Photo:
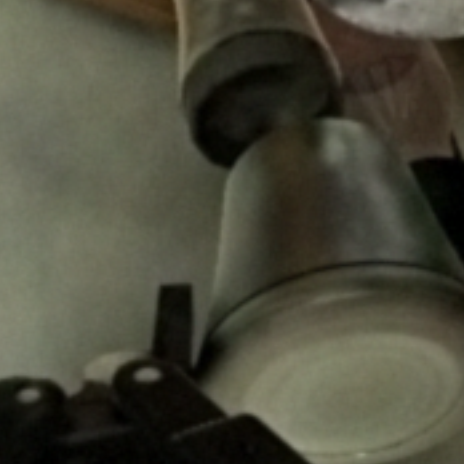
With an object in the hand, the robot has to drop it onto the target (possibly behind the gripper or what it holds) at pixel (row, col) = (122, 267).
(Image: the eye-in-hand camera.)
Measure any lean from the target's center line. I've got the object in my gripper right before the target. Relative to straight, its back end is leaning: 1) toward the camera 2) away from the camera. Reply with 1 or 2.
1
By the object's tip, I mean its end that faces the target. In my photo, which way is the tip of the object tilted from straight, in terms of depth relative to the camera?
Away from the camera
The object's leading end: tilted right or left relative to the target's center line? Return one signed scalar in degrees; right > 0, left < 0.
2
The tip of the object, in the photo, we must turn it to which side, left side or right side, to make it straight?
left
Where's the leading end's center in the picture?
(318, 194)
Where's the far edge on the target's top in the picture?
(280, 171)
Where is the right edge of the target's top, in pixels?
(344, 104)
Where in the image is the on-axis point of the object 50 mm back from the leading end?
(347, 356)
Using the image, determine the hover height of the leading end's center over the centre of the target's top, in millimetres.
28.7 mm
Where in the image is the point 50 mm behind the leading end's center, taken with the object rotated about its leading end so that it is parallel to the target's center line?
(358, 373)
